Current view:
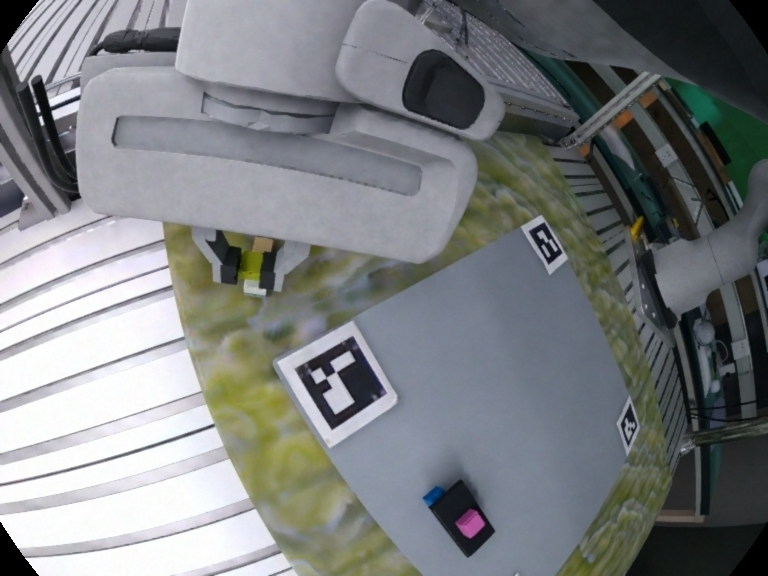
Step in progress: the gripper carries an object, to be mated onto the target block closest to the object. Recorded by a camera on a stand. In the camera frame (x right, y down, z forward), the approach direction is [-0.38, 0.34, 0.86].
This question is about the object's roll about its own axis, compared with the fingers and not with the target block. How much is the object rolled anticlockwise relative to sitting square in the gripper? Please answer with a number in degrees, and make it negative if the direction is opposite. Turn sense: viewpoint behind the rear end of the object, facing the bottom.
+2

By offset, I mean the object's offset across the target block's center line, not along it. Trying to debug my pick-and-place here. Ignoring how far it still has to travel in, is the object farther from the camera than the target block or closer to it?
Closer

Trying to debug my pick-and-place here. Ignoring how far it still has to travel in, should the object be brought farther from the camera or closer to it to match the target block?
Farther
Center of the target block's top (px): (257, 272)
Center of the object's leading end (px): (251, 268)
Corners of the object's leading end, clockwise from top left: (242, 256), (264, 259), (261, 281), (238, 278)
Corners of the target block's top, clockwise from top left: (250, 256), (269, 259), (264, 288), (245, 285)
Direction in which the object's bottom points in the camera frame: [-0.37, 0.35, 0.86]
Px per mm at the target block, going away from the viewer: 1.3
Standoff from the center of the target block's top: 10.9 mm
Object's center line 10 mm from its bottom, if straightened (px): (251, 262)
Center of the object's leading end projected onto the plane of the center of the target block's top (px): (251, 275)
